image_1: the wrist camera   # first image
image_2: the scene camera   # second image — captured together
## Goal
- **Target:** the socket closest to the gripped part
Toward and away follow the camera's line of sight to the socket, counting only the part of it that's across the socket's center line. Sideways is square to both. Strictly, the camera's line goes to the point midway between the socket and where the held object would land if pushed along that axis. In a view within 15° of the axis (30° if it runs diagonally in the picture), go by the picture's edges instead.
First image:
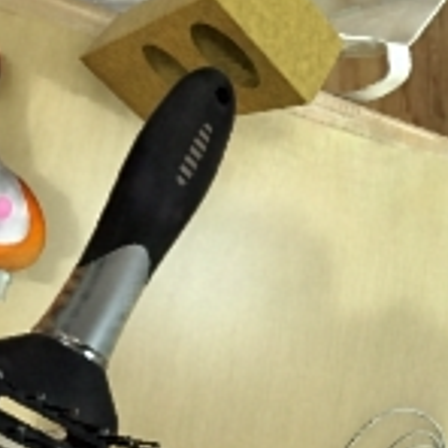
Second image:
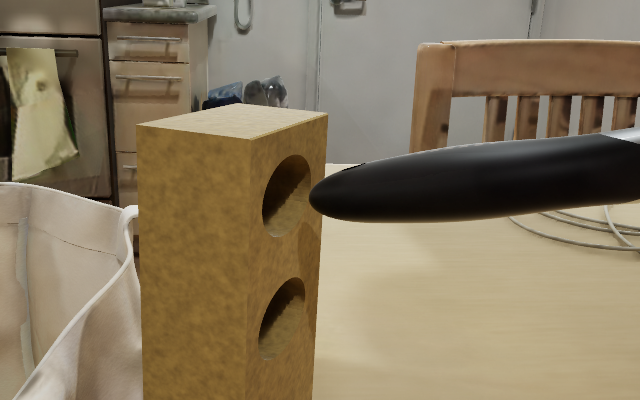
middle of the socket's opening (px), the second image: [288, 195]
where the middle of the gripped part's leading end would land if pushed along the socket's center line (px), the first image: [229, 64]
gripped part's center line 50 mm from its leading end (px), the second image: [489, 179]

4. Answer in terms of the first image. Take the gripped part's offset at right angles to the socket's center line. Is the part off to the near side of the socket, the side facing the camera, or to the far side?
far

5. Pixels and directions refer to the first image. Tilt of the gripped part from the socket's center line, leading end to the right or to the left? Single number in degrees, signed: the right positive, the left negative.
-6
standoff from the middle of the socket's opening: 5.4 mm
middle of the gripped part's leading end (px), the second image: [310, 198]
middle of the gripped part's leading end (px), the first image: [222, 74]
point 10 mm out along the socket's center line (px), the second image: [321, 200]
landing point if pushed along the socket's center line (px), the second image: [293, 195]
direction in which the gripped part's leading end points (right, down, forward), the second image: [-0.92, 0.09, 0.38]
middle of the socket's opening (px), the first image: [224, 57]
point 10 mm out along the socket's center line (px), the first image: [210, 76]

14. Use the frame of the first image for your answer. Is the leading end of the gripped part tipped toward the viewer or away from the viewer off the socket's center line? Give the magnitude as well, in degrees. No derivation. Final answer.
away, 13°

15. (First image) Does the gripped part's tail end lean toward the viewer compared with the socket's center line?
yes
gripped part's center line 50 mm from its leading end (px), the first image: [165, 180]
